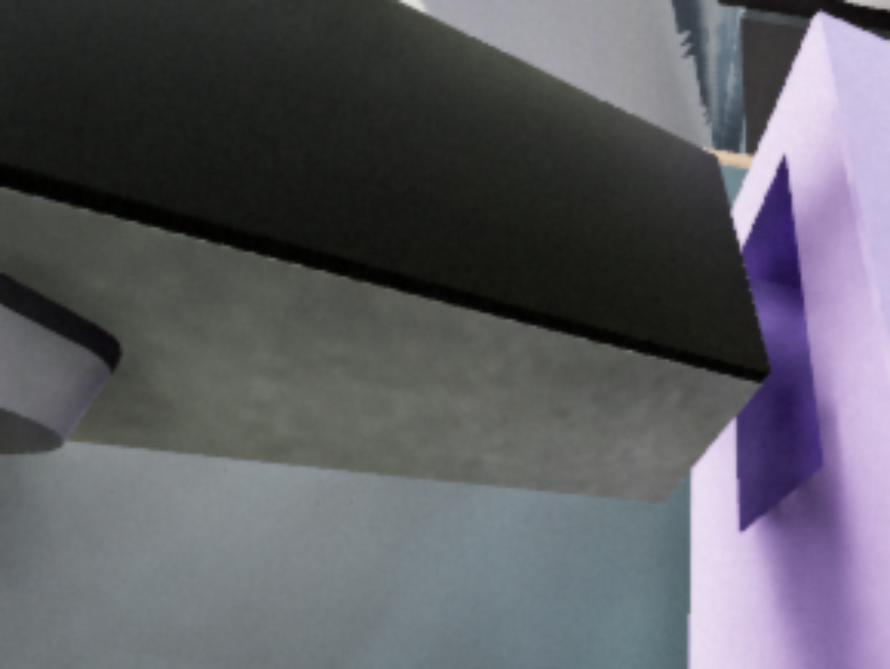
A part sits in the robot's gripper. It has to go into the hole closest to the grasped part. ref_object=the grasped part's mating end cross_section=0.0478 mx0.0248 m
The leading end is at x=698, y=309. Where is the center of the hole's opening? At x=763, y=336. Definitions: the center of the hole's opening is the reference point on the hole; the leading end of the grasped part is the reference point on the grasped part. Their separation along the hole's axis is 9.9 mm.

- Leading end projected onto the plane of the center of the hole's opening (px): x=764, y=322

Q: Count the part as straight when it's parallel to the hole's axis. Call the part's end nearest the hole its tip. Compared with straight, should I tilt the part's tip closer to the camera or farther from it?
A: Closer to the camera.

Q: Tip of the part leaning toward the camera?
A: No

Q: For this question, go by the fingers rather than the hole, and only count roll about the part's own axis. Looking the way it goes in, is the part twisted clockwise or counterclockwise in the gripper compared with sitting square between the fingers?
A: It's twisted counterclockwise in the gripper.

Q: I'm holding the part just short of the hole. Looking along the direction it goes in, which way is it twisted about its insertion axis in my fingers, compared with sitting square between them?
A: Counterclockwise

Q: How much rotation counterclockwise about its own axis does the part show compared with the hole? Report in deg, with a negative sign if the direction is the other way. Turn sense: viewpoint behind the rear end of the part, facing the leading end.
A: 14

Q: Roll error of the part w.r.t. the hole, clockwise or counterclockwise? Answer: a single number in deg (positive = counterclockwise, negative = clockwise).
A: 14

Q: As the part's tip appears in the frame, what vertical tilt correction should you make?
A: Tip tilted up

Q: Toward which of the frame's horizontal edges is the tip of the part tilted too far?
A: Toward the bottom edge

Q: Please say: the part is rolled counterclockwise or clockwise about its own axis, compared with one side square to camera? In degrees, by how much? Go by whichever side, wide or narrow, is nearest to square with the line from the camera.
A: 36° clockwise
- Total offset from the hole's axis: 2.3 mm
